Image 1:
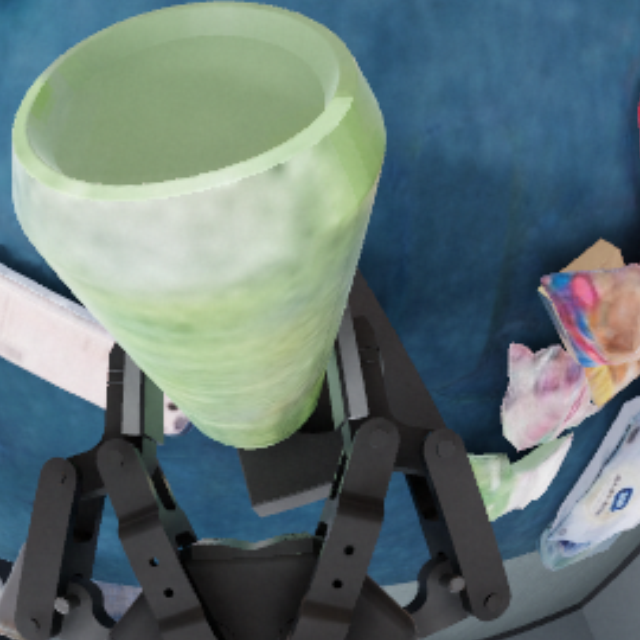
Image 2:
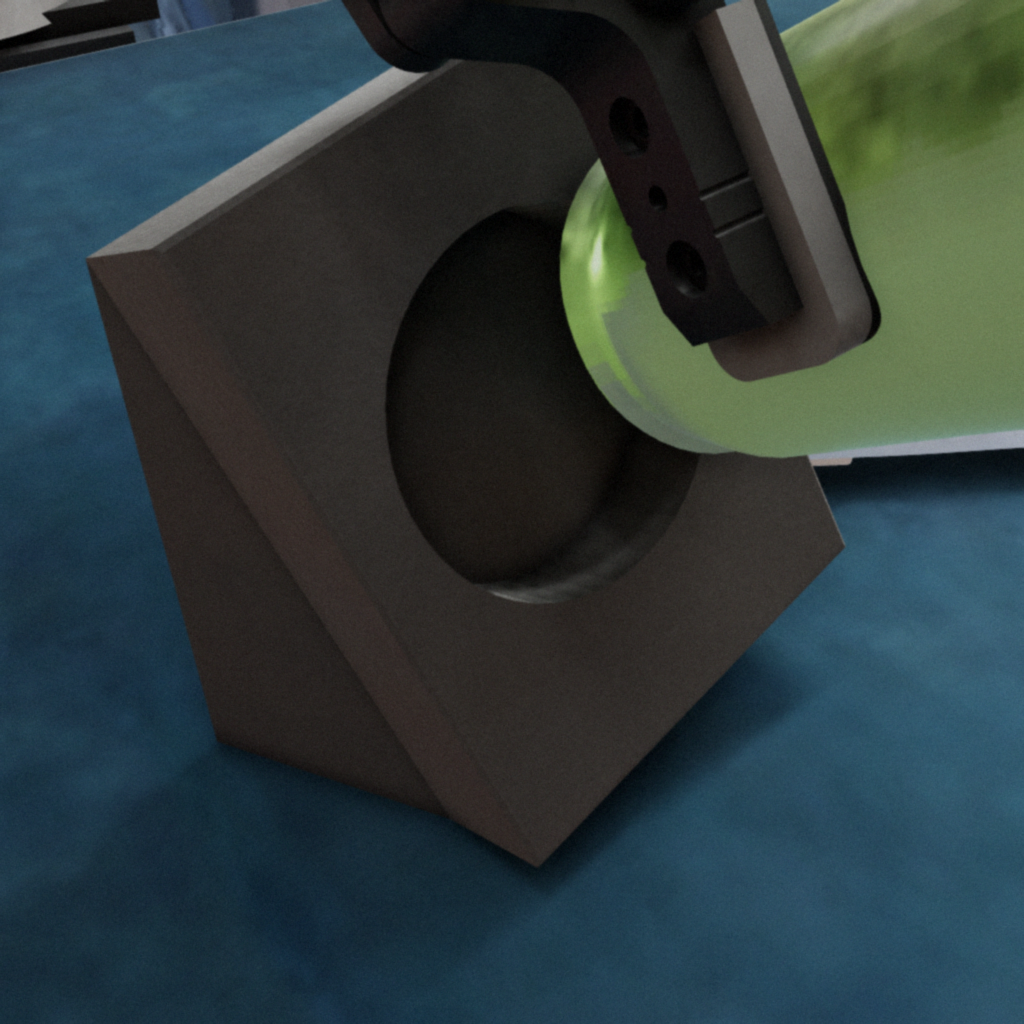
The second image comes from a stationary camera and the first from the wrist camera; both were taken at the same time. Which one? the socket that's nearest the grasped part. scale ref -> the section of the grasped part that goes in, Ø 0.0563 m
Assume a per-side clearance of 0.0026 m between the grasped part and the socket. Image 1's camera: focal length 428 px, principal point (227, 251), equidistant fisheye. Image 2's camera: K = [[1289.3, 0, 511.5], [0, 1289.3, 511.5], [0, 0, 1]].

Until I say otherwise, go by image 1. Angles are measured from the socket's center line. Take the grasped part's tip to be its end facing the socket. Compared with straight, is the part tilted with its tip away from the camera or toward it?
It's tilted with its tip away from the camera.

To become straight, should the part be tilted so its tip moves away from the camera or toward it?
It should be tilted so its tip moves toward the camera.

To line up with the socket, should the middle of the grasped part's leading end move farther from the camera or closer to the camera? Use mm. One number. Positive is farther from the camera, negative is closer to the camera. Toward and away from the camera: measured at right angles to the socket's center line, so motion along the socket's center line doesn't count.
7

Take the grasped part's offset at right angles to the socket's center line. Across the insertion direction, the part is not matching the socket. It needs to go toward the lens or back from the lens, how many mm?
Back from the lens, 7 mm.

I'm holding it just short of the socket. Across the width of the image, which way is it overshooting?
To the left.

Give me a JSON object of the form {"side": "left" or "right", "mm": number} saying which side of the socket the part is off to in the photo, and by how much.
{"side": "left", "mm": 28}
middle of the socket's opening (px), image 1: (314, 369)
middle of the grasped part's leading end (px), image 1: (252, 388)
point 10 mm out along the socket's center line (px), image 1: (314, 357)
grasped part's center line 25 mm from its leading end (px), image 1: (247, 369)
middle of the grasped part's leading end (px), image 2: (704, 286)
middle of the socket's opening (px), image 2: (560, 405)
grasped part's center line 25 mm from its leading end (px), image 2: (810, 253)
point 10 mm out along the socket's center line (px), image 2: (602, 408)
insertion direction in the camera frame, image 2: [-0.58, -0.11, 0.81]
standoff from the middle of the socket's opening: 7 mm
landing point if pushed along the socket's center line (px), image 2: (673, 287)
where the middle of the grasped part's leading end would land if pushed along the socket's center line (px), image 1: (254, 395)

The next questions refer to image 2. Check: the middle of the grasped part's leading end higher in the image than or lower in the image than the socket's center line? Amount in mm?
19 mm higher

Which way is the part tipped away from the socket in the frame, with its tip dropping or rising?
dropping
